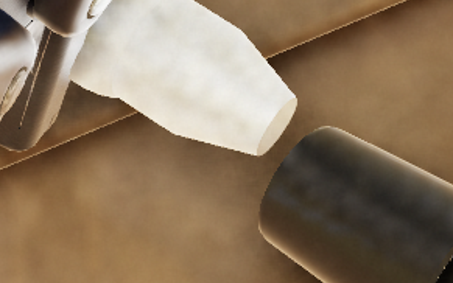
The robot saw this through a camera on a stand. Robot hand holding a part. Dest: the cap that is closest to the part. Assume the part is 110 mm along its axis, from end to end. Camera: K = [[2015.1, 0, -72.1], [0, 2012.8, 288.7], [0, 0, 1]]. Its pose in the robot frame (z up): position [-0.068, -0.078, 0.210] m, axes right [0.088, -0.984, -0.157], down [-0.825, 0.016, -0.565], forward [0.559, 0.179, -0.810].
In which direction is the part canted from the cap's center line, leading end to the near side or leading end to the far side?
Far side
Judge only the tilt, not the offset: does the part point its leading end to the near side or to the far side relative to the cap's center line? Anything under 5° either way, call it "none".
Far side
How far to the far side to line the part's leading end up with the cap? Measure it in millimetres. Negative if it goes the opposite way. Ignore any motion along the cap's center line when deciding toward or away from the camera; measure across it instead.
2.9
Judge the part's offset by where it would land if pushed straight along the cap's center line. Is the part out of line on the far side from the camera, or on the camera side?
On the camera side, 2.9 mm.
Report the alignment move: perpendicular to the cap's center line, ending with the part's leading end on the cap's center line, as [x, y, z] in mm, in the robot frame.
[-1.6, 1.3, -4.6]
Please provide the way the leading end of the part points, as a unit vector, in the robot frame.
[-0.57, -0.80, -0.18]
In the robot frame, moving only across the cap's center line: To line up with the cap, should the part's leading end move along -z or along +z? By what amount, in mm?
4.6 mm -z
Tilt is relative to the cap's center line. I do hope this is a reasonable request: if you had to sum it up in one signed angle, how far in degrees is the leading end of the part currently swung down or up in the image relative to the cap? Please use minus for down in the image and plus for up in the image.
-2°
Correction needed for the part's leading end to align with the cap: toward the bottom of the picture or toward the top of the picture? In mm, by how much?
4.2 mm down
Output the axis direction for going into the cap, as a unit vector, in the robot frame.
[-0.64, -0.77, 0.00]
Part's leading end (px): [276, 126]
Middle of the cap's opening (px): [300, 183]
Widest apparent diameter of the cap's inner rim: 126 px
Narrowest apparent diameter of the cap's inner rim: 48 px
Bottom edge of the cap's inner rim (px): [266, 236]
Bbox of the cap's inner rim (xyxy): [260, 128, 339, 237]
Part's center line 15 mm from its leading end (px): [172, 60]
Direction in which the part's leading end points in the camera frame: [0.77, 0.55, -0.32]
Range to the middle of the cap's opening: 24.0 cm
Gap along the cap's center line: 5.1 mm
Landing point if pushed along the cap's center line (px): [311, 147]
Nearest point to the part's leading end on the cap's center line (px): [266, 162]
